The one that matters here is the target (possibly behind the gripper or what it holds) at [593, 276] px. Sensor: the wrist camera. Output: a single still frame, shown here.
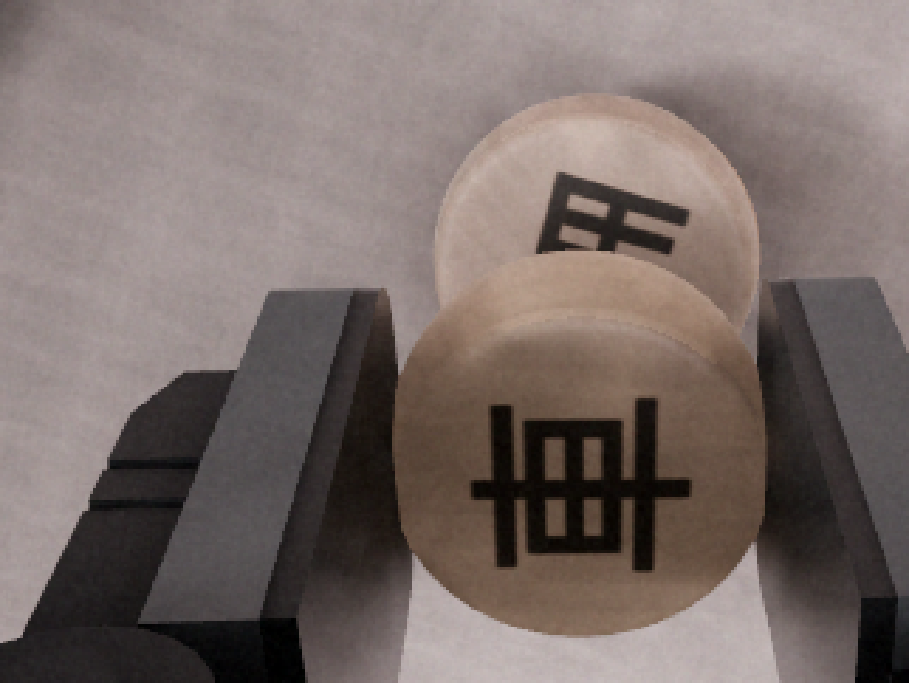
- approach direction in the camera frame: [-0.01, -0.37, 0.93]
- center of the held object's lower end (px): (581, 409)
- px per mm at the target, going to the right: 13.3
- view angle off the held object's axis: 28°
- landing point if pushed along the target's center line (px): (593, 347)
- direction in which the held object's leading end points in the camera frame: [-0.07, -0.51, 0.86]
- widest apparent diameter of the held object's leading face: 357 px
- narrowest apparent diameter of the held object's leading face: 313 px
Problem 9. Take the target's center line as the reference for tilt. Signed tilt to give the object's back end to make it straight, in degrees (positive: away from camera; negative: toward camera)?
-8°
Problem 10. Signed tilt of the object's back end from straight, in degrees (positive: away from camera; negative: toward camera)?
+8°
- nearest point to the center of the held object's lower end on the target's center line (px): (581, 331)
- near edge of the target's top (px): (625, 116)
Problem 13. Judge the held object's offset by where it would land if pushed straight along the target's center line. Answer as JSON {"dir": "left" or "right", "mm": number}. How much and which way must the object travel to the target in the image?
{"dir": "left", "mm": 1.1}
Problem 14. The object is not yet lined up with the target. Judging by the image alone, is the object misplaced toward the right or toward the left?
Toward the right
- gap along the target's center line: 14.3 mm
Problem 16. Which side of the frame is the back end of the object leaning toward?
Right
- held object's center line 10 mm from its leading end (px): (582, 484)
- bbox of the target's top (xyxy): [431, 113, 755, 427]
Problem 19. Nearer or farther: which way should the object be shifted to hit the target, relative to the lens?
Nearer
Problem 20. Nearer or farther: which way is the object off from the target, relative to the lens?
Farther
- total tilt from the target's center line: 9°
